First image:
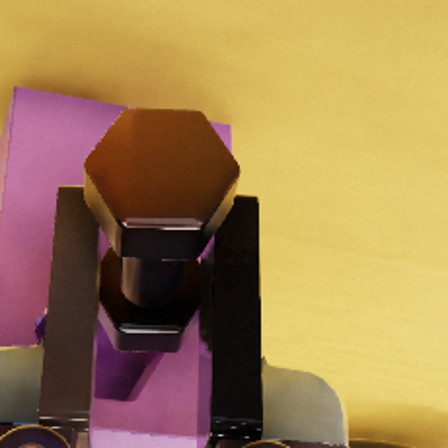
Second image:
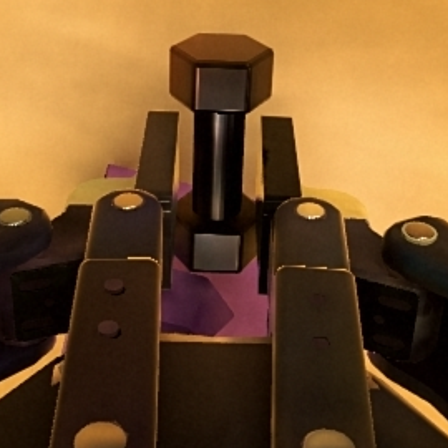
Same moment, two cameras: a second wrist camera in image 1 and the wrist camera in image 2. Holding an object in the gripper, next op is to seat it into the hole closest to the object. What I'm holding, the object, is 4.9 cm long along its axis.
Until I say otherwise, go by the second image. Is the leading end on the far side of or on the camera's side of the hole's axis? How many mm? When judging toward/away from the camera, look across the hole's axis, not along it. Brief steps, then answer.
The second image: leading end at (215, 253), hole at (177, 302)
The first image: leading end at (147, 306), hole at (102, 335)
Let g be the gap along the axis, d the offset away from the second image's camera, and s the offset to the right in the second image
s ≈ 4.6 mm
In the second image it looks 12.8 mm out along the axis: 0.8 g + 0.6 d - 0.01 s = 12.8
In the first image it looks 9.5 mm out along the axis: 0.39 g + 0.84 d + 0.38 s = 9.5
Solving: g = 14.0 mm, d = 2.7 mm
Answer: 2.7 mm to the far side
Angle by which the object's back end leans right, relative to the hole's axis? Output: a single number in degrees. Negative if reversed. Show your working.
Leading end at (215, 253)
30 mm back along its center line: (219, 132)
If it were straight, that would be at (254, 139)
The difference has a component of 35.9 px left
At about 4.73 px/mm, that's 35.9 / 4.73 = 7.6 mm
Its back end leans asin(7.6 / 30) = 15° that way, so its leading end points right
Answer: -15
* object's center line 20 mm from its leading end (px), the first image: (152, 258)
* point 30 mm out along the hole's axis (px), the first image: (146, 281)
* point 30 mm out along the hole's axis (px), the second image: (213, 193)
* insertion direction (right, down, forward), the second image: [-0.28, 0.87, 0.41]
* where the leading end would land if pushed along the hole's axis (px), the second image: (198, 301)
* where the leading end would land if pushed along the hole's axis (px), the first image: (127, 329)
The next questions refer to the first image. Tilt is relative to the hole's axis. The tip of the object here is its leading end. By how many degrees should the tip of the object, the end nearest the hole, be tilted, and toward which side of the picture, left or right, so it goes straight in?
14° to the left
